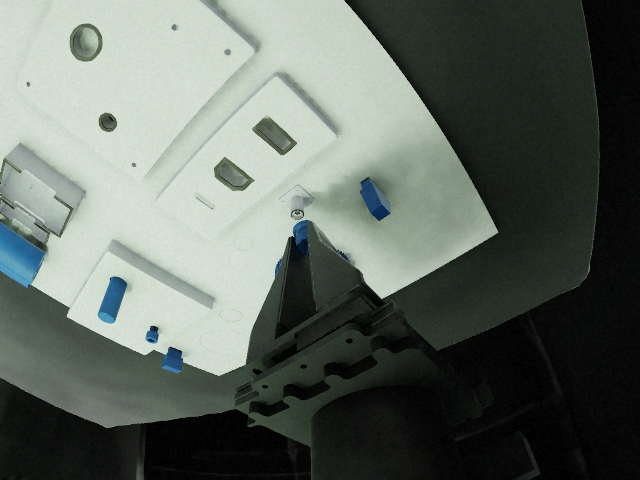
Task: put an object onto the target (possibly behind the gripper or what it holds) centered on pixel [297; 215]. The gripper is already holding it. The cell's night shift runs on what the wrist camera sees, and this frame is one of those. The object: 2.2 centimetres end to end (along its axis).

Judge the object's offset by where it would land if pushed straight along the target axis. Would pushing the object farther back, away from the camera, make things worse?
Yes
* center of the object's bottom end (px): (304, 229)
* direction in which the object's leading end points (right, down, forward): [-0.20, -0.65, 0.73]
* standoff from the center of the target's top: 11.2 mm
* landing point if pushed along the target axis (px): (303, 217)
